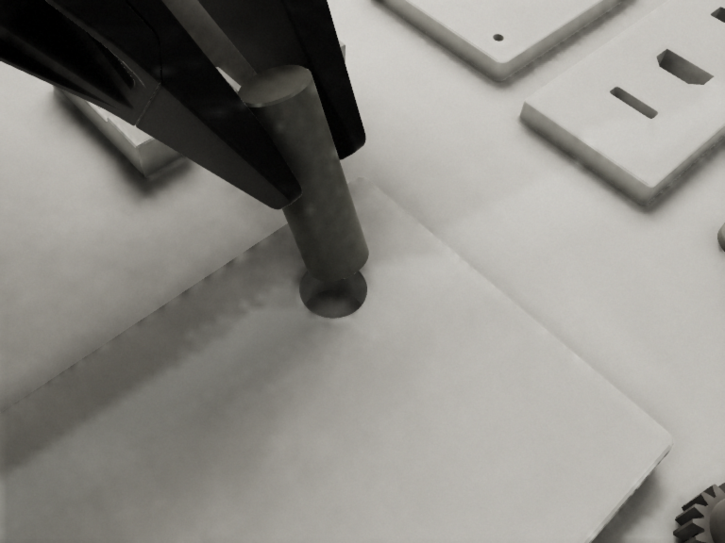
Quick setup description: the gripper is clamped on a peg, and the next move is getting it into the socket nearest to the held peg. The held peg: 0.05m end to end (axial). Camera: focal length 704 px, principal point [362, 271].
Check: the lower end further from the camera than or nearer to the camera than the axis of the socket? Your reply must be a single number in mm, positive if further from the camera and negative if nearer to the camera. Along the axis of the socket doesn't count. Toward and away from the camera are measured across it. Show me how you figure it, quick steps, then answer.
Lower end at [338, 260], socket at [333, 288]
Gap along the axis ≈ 4.3 mm
Pushed straight in, it lands at [337, 269]
Its miss has a component of 18.9 px further from the camera
Scale that way ≈ 3.29 px/mm
Offset = 18.9 / 3.29 = 5.7 mm
=> 5.7
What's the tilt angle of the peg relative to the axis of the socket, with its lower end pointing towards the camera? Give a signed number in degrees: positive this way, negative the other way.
14
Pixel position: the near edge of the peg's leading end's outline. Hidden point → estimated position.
[335, 282]
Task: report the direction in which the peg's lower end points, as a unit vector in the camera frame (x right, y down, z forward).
[0.24, 0.72, 0.65]
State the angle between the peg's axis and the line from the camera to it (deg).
51
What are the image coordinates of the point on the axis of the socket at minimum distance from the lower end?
[333, 279]
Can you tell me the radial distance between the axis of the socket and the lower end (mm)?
5.9
